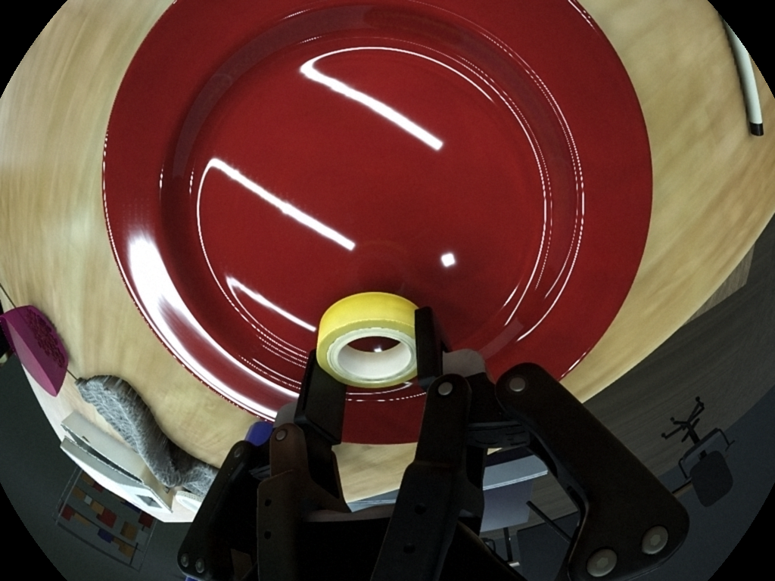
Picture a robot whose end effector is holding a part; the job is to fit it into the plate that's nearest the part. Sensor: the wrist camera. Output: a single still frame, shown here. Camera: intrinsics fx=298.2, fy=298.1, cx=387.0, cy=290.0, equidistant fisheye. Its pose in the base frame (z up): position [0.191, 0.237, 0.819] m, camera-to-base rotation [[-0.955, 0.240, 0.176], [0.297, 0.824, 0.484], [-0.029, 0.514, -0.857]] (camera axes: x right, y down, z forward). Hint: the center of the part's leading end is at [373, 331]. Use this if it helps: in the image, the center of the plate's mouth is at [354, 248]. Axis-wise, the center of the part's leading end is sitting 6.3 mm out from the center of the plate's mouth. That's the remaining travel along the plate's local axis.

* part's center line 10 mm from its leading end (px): [374, 350]
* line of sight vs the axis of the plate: 24°
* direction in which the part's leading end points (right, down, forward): [-0.06, -0.66, 0.75]
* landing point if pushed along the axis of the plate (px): [374, 322]
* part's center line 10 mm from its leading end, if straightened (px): [371, 347]
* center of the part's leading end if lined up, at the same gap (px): [352, 255]

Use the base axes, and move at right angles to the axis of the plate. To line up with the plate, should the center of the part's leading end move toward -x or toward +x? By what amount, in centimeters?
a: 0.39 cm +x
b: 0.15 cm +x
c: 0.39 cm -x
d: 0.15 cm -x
c

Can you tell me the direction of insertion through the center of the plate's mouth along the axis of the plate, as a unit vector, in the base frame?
[0.00, 0.00, -1.00]

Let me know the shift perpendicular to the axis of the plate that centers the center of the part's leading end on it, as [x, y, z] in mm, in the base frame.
[-3.9, -35.2, 0.0]

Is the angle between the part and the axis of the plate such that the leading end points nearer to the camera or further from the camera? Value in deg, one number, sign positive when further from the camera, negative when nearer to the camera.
-9

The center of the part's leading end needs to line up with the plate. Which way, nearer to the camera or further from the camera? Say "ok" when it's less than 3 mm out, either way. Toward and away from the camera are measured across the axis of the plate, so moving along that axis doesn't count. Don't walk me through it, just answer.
nearer

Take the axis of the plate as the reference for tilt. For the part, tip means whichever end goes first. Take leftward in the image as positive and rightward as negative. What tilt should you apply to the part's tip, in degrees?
-7°

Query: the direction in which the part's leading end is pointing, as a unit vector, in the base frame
[0.04, -0.19, -0.98]
